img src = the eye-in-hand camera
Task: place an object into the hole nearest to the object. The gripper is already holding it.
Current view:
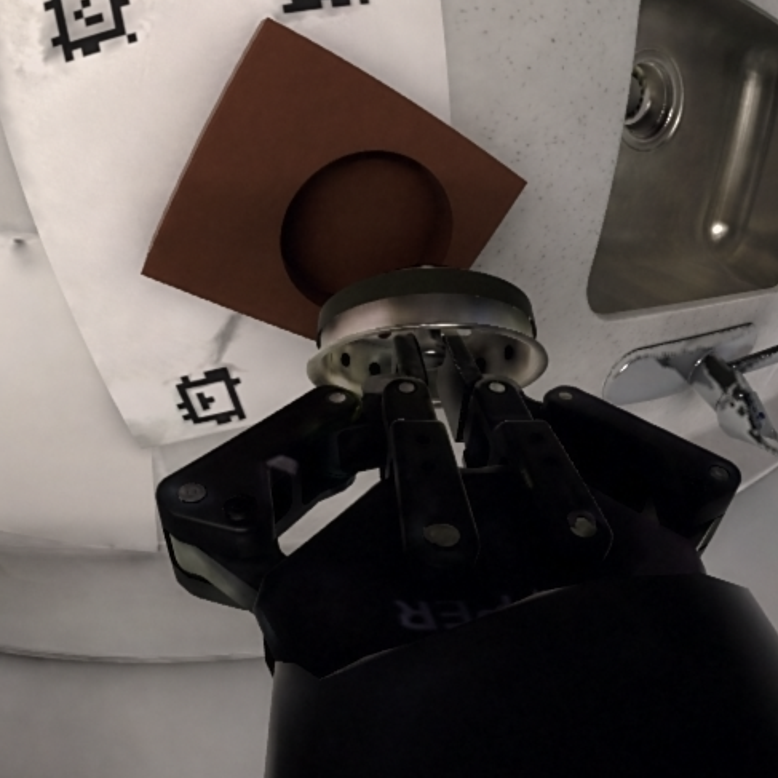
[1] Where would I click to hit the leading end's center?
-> (424, 295)
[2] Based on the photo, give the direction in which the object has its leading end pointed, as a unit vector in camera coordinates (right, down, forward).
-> [0.04, -0.87, 0.49]
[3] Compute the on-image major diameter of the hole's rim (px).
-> 178 px
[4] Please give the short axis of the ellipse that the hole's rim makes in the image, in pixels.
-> 157 px
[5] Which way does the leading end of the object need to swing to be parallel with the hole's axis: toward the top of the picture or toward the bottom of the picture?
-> down
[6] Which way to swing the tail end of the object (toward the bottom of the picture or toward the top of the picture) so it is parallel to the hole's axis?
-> up
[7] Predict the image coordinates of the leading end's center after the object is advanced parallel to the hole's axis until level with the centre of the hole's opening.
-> (388, 245)
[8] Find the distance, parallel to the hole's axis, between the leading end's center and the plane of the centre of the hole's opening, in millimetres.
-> 44 mm
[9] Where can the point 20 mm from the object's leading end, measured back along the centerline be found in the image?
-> (426, 345)
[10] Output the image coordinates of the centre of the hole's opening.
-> (370, 238)
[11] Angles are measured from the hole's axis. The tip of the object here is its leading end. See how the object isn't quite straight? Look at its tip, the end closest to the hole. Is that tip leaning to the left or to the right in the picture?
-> Right
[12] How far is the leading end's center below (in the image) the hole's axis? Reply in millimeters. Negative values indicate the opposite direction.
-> +4
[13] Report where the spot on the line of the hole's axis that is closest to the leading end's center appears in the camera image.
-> (403, 287)
